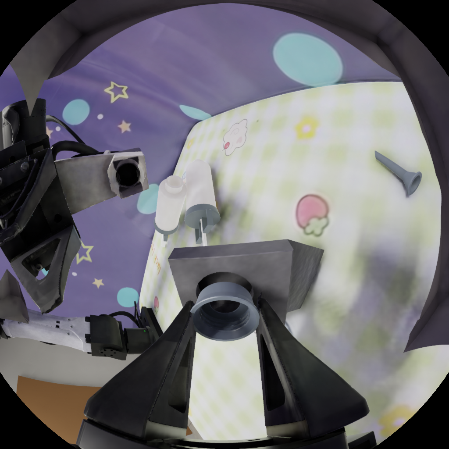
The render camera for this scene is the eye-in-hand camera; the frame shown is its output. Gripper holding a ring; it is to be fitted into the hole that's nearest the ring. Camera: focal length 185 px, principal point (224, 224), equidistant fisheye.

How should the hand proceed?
It's lined up and straight, so slide it straight in.
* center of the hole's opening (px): (224, 294)
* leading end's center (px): (224, 302)
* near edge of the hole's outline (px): (225, 271)
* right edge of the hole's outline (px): (253, 296)
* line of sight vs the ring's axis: 43°
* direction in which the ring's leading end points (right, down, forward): [0.02, -0.33, 0.94]
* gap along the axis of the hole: 6.3 mm
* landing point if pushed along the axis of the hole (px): (225, 295)
